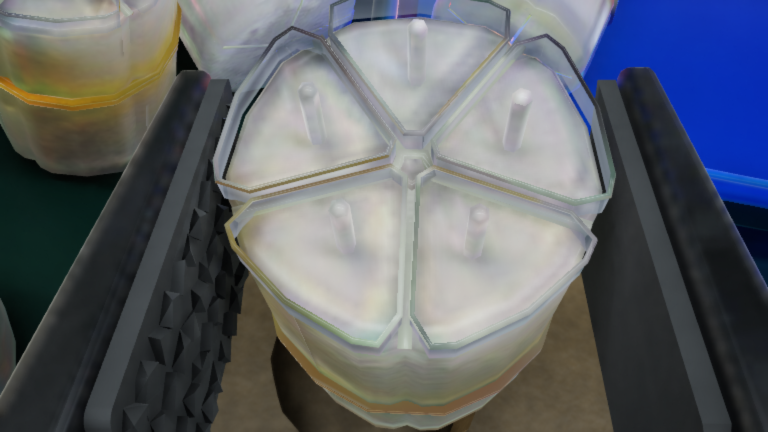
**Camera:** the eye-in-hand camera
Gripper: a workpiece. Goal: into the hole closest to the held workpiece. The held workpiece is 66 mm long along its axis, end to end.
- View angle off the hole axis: 17.3 degrees
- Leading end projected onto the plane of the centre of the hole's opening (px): (383, 343)
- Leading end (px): (412, 312)
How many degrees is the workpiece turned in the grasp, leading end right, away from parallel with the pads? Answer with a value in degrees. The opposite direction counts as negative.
-0.8
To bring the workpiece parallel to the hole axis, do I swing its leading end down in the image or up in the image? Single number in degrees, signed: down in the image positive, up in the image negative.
-0.1
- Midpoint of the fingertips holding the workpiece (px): (413, 163)
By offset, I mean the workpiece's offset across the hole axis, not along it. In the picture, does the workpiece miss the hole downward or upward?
It misses upward in the picture.
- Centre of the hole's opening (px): (380, 361)
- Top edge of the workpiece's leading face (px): (410, 203)
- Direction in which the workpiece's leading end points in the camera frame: [0.03, 0.37, 0.93]
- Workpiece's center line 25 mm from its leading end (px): (412, 262)
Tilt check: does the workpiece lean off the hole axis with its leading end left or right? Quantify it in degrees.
14.1 degrees right
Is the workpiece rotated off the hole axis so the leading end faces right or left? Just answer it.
Right
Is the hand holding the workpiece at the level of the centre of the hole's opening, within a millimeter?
No
